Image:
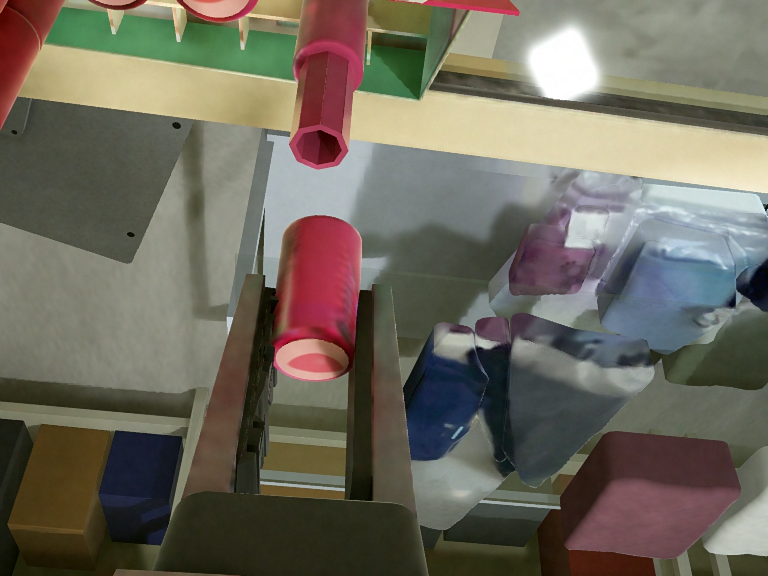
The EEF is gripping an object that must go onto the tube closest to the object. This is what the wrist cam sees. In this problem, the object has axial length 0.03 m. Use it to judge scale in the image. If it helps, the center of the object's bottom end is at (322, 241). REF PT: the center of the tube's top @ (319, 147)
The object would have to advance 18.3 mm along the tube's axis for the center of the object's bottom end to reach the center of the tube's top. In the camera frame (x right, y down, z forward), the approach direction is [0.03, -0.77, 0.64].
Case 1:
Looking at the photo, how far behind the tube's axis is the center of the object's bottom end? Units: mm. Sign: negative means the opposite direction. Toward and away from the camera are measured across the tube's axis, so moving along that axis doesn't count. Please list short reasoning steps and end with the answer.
Leading end at (322, 241), tube at (319, 147)
Gap along the axis ≈ 18.3 mm
Pushed straight on, it lands at (328, 181)
Its miss has a component of 32.8 px away from the viewer
Scale that way ≈ 3.37 px/mm
Offset = 32.8 / 3.37 = 9.7 mm
So: 9.7
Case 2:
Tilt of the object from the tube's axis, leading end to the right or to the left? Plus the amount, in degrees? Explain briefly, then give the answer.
Leading end at (322, 241)
30 mm back along its center line: (312, 359)
If it were straight, that would be at (310, 358)
The difference has a component of 2.1 px to the right
At about 5.3 px/mm, that's 2.1 / 5.3 = 0.4 mm
Its back end leans asin(0.4 / 30) = 1° that way, so its leading end points to the left
So: 1° left
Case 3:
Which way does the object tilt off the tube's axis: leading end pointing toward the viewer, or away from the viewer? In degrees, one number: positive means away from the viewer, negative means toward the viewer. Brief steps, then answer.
If it were straight, the object would be seen about 48° from end-on
It's seen about 48° from end-on
Its back end leans 48 - 48 = 0°
So: 0
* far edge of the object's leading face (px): (319, 266)
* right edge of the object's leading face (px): (362, 245)
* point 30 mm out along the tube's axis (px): (307, 250)
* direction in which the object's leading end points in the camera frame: [0.02, -0.78, 0.62]
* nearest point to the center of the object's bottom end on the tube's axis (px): (312, 207)
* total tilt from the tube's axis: 1°
